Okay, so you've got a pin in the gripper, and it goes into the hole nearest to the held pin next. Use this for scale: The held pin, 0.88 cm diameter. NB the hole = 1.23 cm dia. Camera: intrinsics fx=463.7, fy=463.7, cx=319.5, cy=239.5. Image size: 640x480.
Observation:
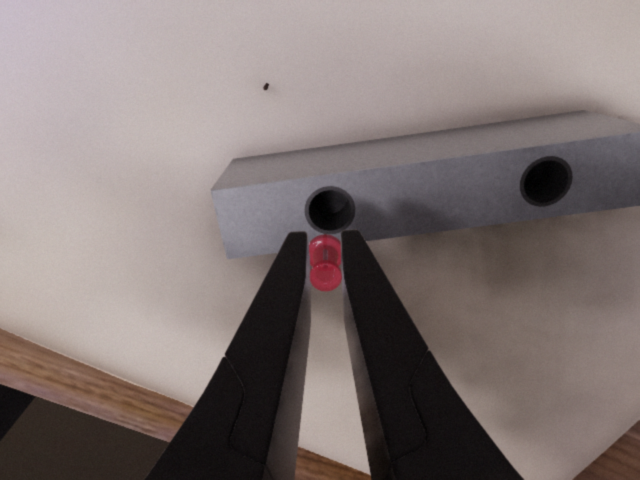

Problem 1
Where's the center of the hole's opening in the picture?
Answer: (330, 210)

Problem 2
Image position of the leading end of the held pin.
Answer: (324, 232)

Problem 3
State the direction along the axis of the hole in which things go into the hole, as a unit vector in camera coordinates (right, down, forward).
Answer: [-0.01, -0.39, 0.92]

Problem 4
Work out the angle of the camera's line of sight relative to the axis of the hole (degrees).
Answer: 19.4°

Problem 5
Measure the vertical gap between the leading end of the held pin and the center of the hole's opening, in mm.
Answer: 15 mm

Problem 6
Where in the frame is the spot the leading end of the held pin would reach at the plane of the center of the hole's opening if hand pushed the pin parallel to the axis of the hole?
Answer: (323, 213)

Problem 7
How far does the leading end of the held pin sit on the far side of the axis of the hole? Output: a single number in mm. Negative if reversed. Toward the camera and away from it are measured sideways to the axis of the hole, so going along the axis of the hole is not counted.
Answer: 1

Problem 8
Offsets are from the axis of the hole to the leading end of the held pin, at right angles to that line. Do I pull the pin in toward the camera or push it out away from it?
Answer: Pull it in toward the camera, 1 mm.

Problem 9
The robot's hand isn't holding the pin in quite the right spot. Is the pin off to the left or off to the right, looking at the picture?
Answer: It's off to the left.

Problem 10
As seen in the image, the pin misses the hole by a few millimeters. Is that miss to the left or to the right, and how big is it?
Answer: To the left, 2 mm
